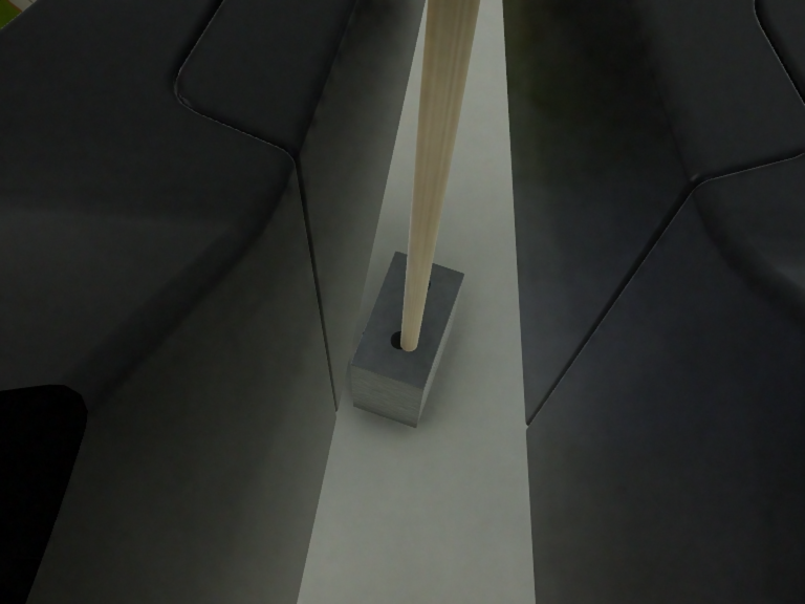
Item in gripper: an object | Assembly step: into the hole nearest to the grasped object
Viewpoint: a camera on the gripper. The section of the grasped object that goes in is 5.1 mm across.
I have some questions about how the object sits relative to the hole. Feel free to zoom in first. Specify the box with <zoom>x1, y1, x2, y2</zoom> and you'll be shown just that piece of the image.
<zoom>340, 280, 450, 390</zoom>
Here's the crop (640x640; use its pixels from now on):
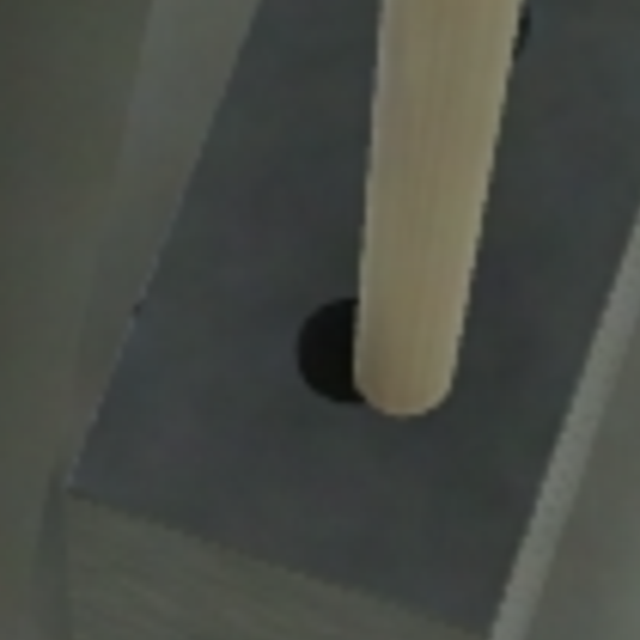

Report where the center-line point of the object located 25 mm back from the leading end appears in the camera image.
(420, 233)

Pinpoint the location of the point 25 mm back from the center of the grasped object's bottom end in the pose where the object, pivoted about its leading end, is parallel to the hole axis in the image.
(426, 179)

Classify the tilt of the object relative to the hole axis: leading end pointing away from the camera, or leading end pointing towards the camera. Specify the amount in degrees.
6 degrees away

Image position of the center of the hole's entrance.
(351, 351)

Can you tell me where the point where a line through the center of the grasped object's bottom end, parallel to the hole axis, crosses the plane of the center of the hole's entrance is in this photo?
(395, 432)

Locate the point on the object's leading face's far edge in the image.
(408, 323)

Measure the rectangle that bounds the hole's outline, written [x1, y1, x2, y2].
[295, 298, 408, 404]

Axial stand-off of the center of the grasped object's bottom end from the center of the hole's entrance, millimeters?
9.1 mm

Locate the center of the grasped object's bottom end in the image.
(403, 371)

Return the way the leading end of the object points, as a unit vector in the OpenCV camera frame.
[-0.03, 0.30, 0.95]

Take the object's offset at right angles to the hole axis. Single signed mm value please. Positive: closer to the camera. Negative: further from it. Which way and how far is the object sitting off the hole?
4.2

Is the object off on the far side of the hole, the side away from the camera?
No
